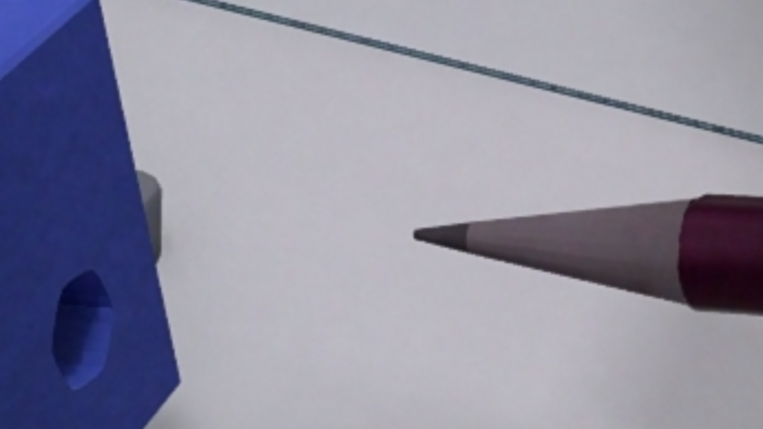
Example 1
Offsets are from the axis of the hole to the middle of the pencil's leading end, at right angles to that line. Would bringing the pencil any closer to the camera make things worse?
No
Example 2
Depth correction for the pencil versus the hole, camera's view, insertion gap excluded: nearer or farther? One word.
nearer
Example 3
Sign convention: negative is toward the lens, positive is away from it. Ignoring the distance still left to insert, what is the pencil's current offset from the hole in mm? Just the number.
1.9
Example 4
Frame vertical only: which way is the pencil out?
Toward the top
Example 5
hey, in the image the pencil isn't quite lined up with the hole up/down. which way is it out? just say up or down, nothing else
up
